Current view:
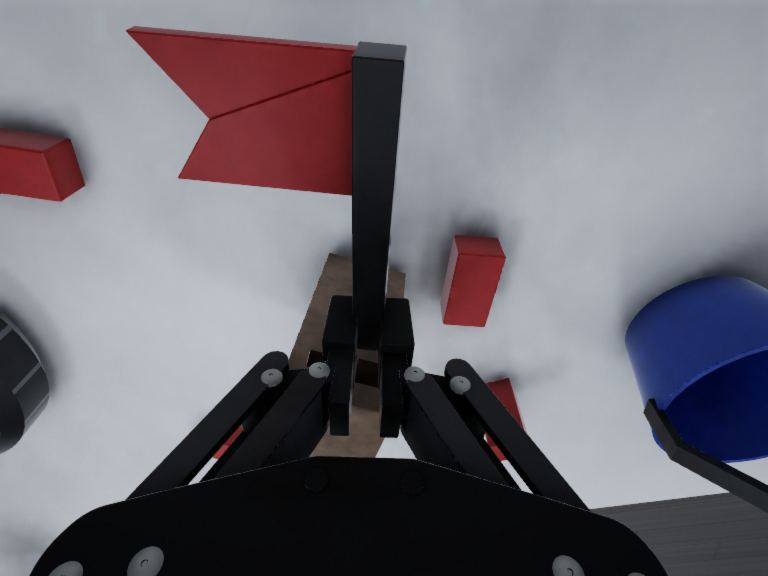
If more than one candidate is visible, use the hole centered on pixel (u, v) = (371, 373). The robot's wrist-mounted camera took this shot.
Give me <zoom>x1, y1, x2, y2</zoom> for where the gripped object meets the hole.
<zoom>260, 260, 440, 440</zoom>
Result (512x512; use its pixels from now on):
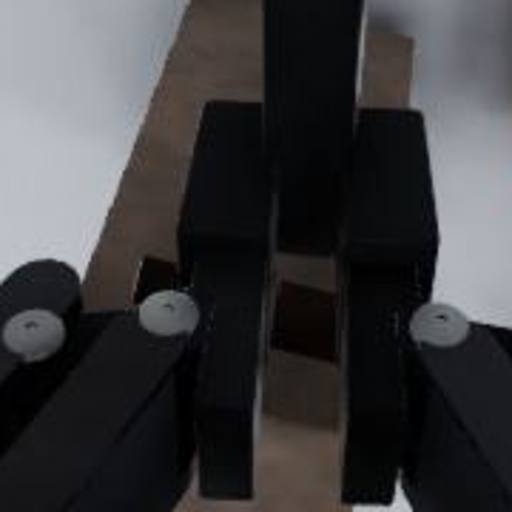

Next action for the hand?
Swing the gripped object's back end 10° right and 11° away from the camera, pivoting on its leading end. Shift the gripped object 4 mm right and 7 mm away from the camera. Then push it straight in.

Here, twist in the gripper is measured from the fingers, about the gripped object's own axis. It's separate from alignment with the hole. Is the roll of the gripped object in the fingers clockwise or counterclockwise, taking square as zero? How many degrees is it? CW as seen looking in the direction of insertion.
5° clockwise
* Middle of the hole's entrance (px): (317, 323)
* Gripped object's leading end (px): (307, 234)
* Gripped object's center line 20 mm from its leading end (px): (313, 101)
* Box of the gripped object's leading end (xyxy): [271, 206, 342, 264]
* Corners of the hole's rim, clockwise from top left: (280, 279), (364, 300), (356, 369), (268, 347)
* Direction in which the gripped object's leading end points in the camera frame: [-0.05, 0.69, 0.72]
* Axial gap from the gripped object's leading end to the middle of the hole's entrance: 19 mm
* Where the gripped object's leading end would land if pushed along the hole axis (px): (267, 352)
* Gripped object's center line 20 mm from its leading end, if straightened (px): (358, 86)
